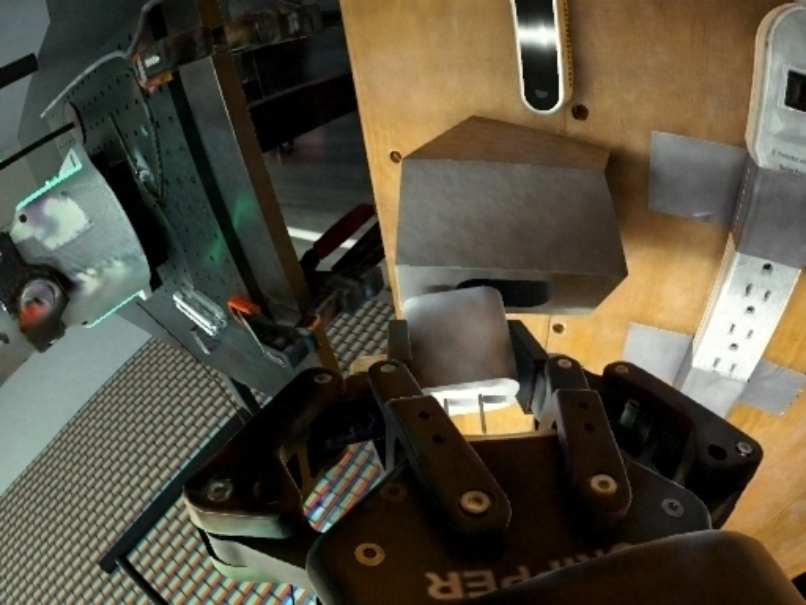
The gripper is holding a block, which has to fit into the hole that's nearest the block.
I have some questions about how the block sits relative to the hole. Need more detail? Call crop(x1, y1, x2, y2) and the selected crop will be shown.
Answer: crop(320, 180, 650, 510)
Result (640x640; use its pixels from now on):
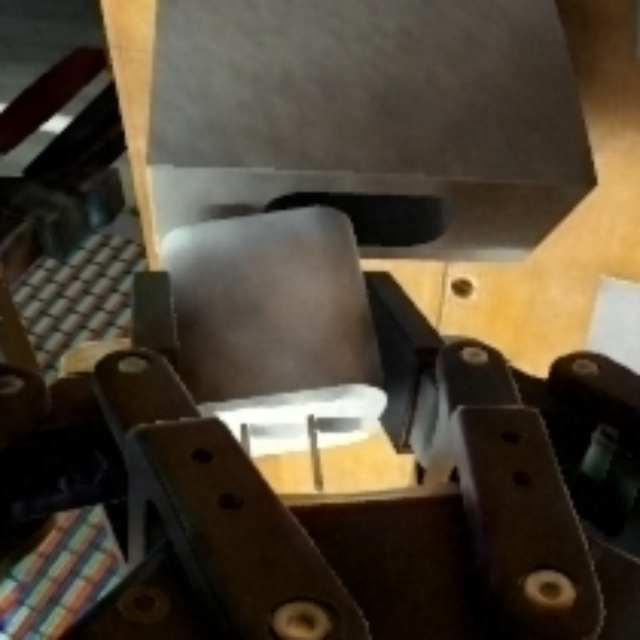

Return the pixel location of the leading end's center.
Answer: (257,253)

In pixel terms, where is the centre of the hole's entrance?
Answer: (358,221)

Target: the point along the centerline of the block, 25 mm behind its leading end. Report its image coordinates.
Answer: (269,352)

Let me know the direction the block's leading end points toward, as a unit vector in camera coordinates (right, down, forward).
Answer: [-0.03, -0.78, 0.62]

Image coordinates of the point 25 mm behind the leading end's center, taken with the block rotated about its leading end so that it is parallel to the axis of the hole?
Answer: (256,364)

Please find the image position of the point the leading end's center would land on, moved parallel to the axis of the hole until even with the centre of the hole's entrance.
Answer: (257,222)

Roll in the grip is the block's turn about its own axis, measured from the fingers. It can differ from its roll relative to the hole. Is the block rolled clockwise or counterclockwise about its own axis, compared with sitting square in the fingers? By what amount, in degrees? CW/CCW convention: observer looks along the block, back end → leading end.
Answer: 14° counterclockwise

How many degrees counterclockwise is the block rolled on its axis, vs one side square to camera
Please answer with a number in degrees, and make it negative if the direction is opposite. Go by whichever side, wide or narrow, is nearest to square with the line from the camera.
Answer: 2

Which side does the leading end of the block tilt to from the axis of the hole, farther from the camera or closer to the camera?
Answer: farther

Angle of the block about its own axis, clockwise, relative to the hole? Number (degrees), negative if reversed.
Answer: -10

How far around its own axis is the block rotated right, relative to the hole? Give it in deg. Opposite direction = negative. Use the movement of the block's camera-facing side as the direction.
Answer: -10

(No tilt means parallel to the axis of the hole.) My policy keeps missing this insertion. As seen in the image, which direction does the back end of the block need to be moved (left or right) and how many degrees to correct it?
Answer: Left, 7 degrees

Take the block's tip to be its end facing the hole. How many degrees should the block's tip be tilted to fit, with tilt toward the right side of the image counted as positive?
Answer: 7°
